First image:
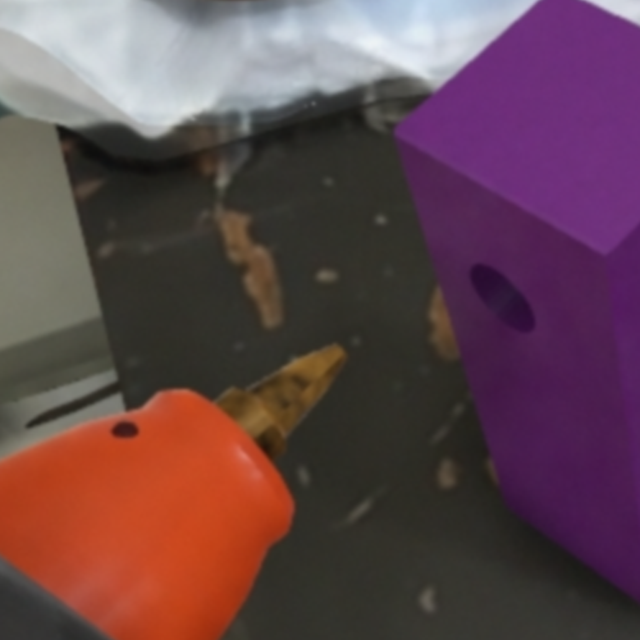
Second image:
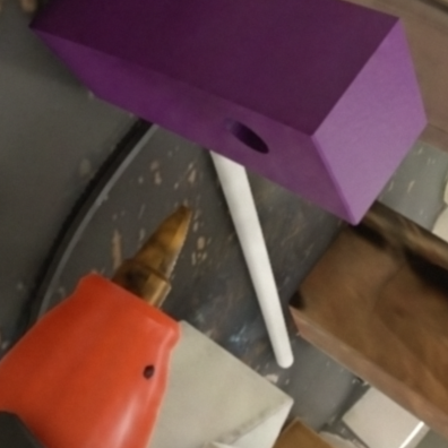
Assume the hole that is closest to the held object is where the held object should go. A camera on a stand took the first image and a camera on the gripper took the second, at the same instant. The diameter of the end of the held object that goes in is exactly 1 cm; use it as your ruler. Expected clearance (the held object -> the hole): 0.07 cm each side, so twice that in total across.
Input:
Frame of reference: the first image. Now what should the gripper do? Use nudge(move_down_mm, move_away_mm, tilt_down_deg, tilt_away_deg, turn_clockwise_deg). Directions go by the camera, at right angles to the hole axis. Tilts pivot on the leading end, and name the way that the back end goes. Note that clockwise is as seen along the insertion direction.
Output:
nudge(9.2, -0.4, 3, 6, 0)
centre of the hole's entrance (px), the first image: [502, 298]
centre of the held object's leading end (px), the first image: [340, 351]
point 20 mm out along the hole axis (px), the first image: [395, 402]
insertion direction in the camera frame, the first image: [0.68, -0.69, 0.26]
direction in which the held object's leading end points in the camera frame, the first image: [0.68, -0.64, 0.36]
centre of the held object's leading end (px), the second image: [186, 208]
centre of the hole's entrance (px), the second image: [245, 135]
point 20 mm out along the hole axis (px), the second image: [186, 213]
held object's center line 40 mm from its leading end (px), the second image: [74, 397]
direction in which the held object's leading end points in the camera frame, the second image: [0.51, -0.86, -0.01]
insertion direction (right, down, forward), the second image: [0.60, -0.80, -0.06]
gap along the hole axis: 20.6 mm
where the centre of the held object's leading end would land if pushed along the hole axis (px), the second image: [251, 122]
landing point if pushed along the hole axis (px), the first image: [452, 246]
